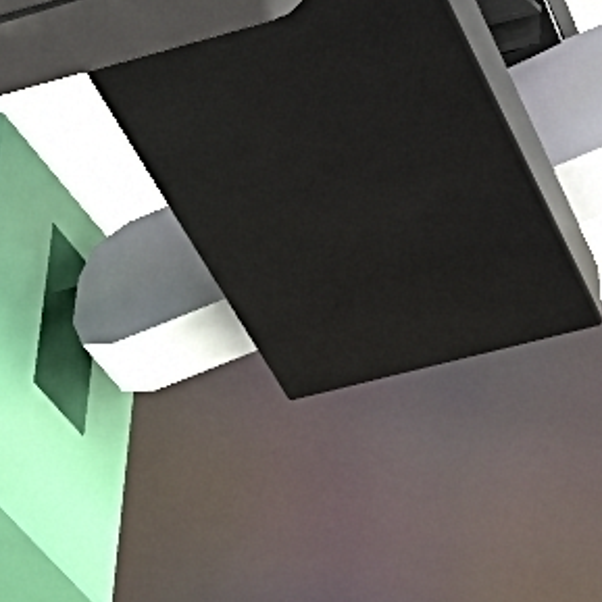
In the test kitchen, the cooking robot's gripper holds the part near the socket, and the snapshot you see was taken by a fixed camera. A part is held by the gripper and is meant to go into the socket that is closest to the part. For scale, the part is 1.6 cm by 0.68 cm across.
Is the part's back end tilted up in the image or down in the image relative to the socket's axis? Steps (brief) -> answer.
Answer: Leading end at (96, 323)
50 mm back along its center line: (578, 127)
If it were straight, that would be at (598, 189)
The difference has a component of 64.7 px up in the image
At about 11.6 px/mm, that's 64.7 / 11.6 = 5.6 mm
Its back end leans asin(5.6 / 50) = 6° that way, so its leading end points down in the image
So: Up
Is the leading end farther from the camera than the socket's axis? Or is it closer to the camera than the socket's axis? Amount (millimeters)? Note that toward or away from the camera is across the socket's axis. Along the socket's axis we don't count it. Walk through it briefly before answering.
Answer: Leading end at (96, 323), socket at (68, 329)
Gap along the axis ≈ 2.7 mm
Pushed straight in, it lands at (70, 330)
Its miss has a component of 2.1 px farther from the camera
Scale that way ≈ 4.79 px/mm
Offset = 2.1 / 4.79 = 0.4 mm
So: 0.4 mm farther
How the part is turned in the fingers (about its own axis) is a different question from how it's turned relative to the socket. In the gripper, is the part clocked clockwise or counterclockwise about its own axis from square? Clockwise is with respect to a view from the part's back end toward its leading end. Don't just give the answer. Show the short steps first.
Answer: Across its leading end, its midline runs from (75, 300) to (115, 346)
Square in the fingers, that would run from (75, 302) to (116, 343)
So it's rolled about 6° clockwise
So: Clockwise
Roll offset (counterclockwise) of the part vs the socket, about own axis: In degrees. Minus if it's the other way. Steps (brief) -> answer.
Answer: Across its leading end, its midline runs from (75, 300) to (115, 346)
Matched to the socket, that would run from (75, 303) to (116, 343)
So it's rolled about 7° clockwise
So: -7
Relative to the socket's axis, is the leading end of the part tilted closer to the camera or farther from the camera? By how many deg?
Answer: 0 degrees
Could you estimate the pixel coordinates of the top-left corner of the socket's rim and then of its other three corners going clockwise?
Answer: (53, 222), (101, 279), (83, 437), (33, 381)
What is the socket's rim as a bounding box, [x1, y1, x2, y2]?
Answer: [33, 222, 101, 437]
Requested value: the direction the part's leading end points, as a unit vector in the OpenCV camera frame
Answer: [-0.85, 0.31, 0.42]
